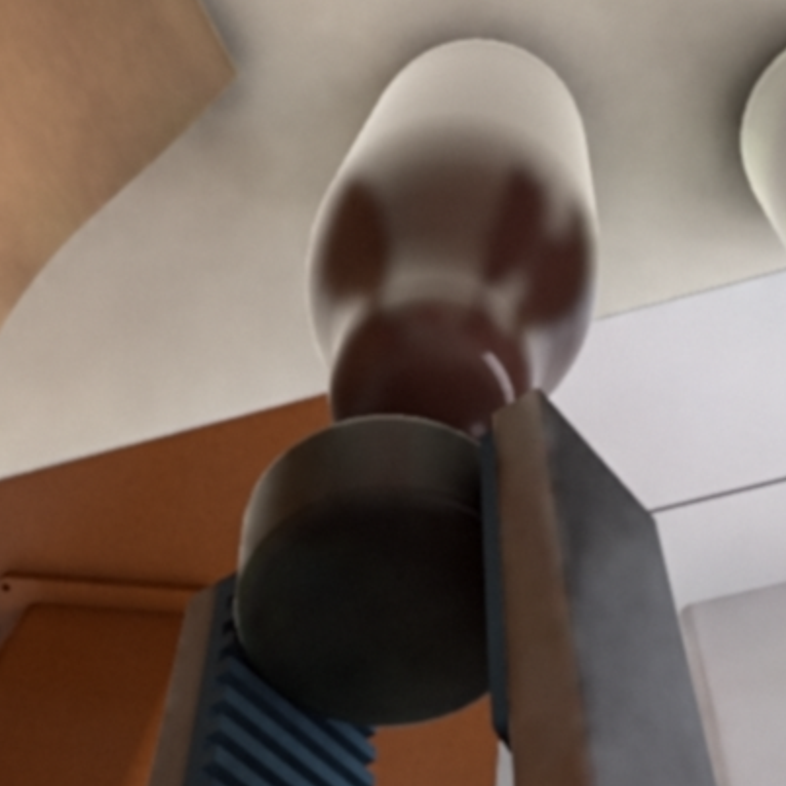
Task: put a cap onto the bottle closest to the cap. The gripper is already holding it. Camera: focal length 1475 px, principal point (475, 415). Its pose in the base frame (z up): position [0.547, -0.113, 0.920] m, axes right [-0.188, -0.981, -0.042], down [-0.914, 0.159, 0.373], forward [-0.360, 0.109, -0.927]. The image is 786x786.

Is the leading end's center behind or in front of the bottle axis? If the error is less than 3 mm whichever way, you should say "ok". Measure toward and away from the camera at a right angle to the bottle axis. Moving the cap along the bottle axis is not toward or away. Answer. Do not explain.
behind
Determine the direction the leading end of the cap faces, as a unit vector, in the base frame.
[0.18, 0.08, -0.98]
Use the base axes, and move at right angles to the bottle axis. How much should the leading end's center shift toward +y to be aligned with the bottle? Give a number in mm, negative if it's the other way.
-3
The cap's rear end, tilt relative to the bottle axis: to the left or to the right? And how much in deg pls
8 degrees right
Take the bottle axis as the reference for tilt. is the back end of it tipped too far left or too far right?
right
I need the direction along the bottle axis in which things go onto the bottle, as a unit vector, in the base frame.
[0.00, 0.00, -1.00]
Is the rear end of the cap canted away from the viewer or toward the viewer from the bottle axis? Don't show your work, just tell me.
away
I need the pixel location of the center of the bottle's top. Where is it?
(425, 419)
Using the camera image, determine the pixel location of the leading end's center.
(385, 533)
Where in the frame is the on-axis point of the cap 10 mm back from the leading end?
(387, 588)
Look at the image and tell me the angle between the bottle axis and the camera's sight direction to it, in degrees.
23
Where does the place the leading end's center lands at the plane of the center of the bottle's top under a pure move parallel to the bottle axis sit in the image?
(405, 445)
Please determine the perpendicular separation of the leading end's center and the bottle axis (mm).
5
